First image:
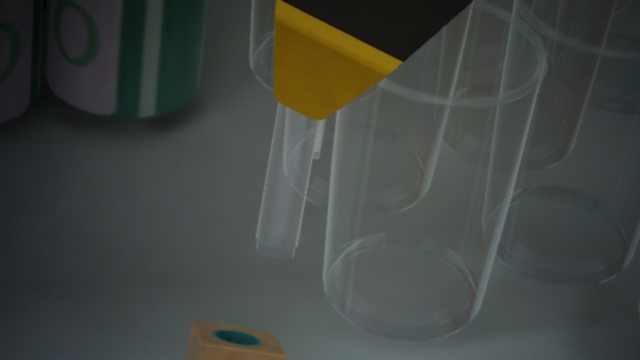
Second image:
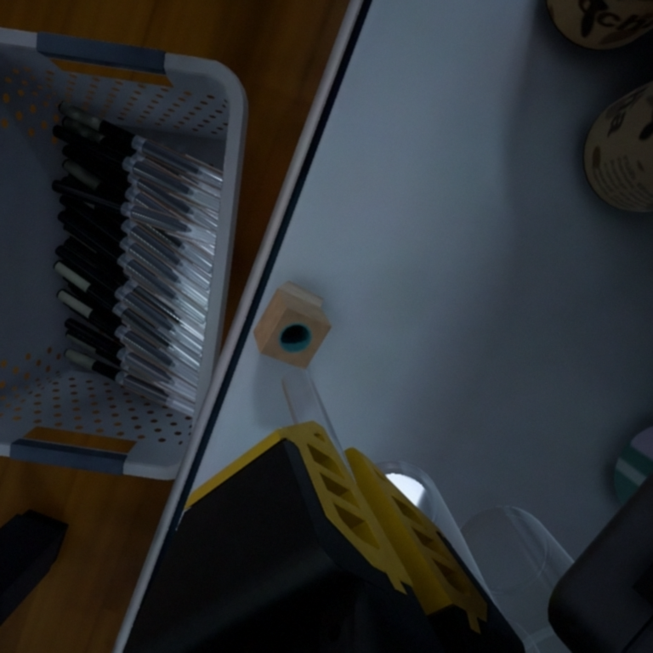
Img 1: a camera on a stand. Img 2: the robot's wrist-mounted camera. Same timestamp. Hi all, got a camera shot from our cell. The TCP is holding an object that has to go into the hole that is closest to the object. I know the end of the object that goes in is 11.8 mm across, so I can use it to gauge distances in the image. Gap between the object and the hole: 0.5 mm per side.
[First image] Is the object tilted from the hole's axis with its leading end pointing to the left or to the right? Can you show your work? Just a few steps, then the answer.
Leading end at (274, 252)
30 mm back along its center line: (292, 148)
If it were straight, that would be at (296, 148)
The difference has a component of 3.3 px to the left
At about 3.65 px/mm, that's 3.3 / 3.65 = 0.9 mm
Its rear end leans asin(0.9 / 30) = 2° that way, so its leading end points to the right
So: right

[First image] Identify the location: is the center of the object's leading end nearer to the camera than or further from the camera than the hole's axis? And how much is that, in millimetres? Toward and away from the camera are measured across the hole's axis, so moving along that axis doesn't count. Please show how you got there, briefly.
The first image: leading end at (274, 252), hole at (237, 337)
The second image: leading end at (295, 378), hole at (295, 338)
Let g be the gap along the axis, d the offset away from the first image's camera, and s the offset to the right in the first image
s ≈ 5.6 mm
In the first image it looks 25.1 mm out along the axis: 0.97 g + 0.26 d = 25.1
In the second image it looks 14.2 mm out along the axis: 0.52 g + 0.75 d + 0.41 s = 14.2
Solving: g = 26.6 mm, d = -2.5 mm
So: nearer, 2.5 mm

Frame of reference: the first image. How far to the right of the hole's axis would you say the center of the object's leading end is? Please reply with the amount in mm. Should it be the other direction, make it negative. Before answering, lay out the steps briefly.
Leading end at (274, 252), hole at (237, 337)
Gap along the axis ≈ 26.6 mm
Pushed straight in, it lands at (256, 343)
Its miss has a component of 20.0 px to the right
Scale that way ≈ 3.57 px/mm
Offset = 20.0 / 3.57 = 5.6 mm
So: 5.6

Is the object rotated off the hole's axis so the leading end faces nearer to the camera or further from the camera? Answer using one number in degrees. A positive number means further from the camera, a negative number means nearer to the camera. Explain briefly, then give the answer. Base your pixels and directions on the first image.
Leading end at (274, 252)
30 mm back along its center line: (292, 148)
If it were straight, that would be at (296, 148)
The difference has a component of 1.2 px nearer to the camera
At about 0.6 px/mm, that's 1.2 / 0.6 = 2.0 mm
Its rear end leans asin(2.0 / 30) = 4° that way, so its leading end points further from the camera
So: 4
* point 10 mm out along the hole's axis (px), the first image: (243, 303)
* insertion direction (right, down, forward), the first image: [-0.20, 0.96, 0.18]
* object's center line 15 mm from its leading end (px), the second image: (303, 399)
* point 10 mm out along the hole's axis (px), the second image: (300, 349)
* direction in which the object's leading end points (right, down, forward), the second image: [-0.23, -0.40, 0.89]
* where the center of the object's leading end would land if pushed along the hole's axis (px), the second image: (282, 344)

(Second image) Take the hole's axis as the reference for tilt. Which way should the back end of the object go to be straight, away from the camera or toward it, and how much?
Away from the camera, 4 degrees.

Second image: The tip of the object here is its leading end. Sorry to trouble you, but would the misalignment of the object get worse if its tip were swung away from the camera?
Yes
